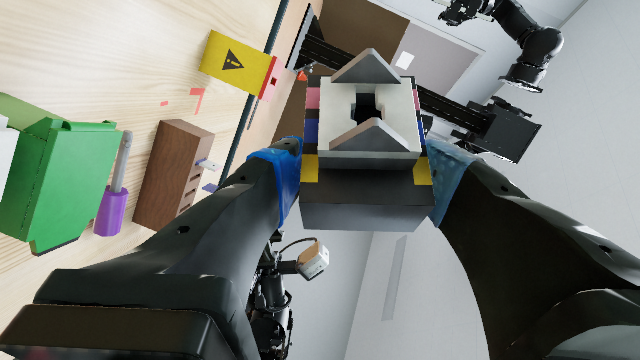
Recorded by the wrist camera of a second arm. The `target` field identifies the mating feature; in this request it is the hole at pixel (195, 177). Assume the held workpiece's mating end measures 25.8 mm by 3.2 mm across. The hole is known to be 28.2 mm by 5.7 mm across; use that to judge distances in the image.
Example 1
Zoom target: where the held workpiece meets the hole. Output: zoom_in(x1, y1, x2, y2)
zoom_in(160, 120, 260, 220)
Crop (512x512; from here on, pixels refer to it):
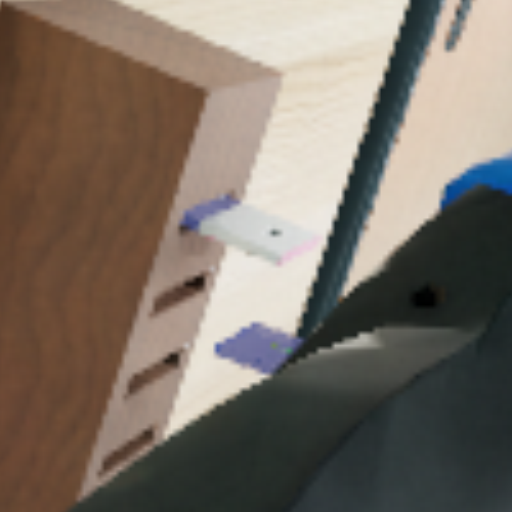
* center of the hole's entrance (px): (180, 294)
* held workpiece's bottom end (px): (234, 337)
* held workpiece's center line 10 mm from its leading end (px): (269, 350)
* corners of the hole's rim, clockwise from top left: (157, 296), (208, 271), (201, 292), (150, 318)
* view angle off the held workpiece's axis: 73°
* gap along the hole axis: 14.6 mm
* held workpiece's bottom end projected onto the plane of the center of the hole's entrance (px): (183, 316)
